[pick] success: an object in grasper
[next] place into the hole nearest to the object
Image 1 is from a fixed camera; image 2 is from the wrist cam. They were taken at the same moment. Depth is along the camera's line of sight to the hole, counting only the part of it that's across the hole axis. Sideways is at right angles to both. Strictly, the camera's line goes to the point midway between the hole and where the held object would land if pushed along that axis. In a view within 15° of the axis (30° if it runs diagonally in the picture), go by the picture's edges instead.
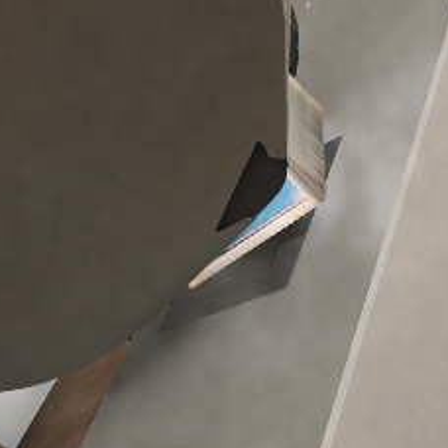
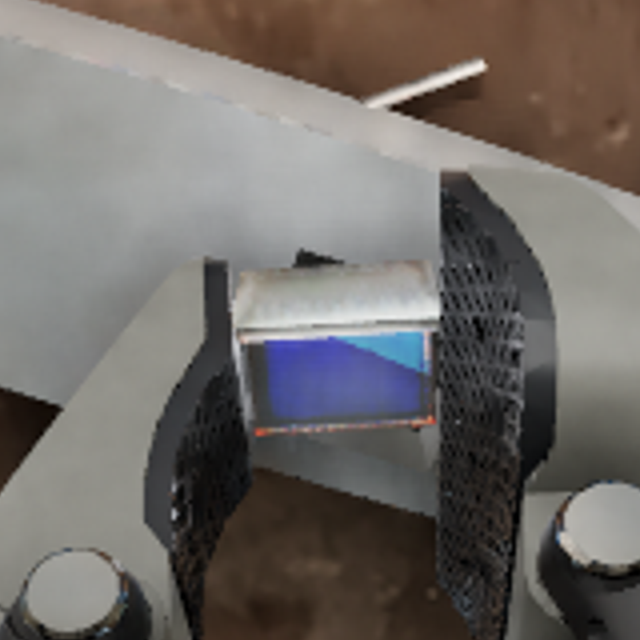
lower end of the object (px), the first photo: (259, 194)
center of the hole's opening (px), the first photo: (250, 233)
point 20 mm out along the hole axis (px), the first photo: (126, 123)
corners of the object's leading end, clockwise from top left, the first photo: (204, 189), (322, 107), (325, 200), (190, 289)
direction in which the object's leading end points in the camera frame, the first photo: [0.58, 0.64, 0.50]
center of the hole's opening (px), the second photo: (366, 365)
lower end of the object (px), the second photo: (340, 347)
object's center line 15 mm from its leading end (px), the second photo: (341, 394)
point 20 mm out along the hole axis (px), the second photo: (373, 438)
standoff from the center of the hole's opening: 0.0021 m
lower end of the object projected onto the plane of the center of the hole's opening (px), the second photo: (340, 340)
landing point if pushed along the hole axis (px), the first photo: (271, 205)

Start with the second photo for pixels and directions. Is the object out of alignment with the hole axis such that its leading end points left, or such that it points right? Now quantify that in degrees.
right, 0.4°

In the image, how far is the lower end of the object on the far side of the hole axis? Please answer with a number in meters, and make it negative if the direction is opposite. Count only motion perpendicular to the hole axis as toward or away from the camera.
-0.0033

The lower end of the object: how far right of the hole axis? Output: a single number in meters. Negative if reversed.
-0.0028

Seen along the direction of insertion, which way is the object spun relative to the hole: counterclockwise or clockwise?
It's spun counterclockwise.

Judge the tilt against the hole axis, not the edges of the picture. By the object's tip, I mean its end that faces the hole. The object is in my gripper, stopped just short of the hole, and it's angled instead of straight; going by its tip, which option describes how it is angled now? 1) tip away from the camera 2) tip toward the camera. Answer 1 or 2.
1
